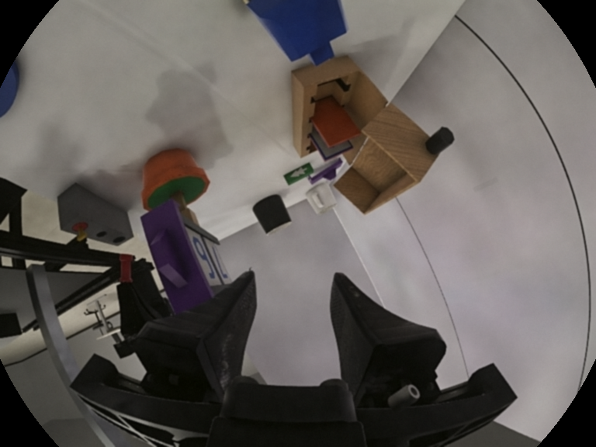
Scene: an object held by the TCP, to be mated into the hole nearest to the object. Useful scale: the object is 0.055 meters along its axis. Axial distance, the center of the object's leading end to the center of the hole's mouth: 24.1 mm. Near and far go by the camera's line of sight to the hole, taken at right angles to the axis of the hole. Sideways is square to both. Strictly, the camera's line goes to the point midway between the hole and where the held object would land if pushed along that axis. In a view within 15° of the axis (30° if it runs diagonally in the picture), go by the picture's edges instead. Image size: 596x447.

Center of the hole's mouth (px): [119, 239]
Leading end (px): [126, 254]
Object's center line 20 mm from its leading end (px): [125, 267]
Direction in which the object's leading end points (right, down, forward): [-0.04, -0.98, 0.20]
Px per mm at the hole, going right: 0.6
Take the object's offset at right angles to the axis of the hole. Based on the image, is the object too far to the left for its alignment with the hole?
No
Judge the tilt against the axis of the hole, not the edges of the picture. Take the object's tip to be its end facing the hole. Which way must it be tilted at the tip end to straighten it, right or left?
left
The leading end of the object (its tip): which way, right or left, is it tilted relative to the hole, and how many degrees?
Right, 22°
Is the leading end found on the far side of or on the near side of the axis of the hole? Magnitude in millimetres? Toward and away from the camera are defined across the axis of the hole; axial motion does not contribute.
Hard to tell from this view: somewhere between 1.0 mm to the near side and 17.0 mm to the far side. A closer look or another angle would help.
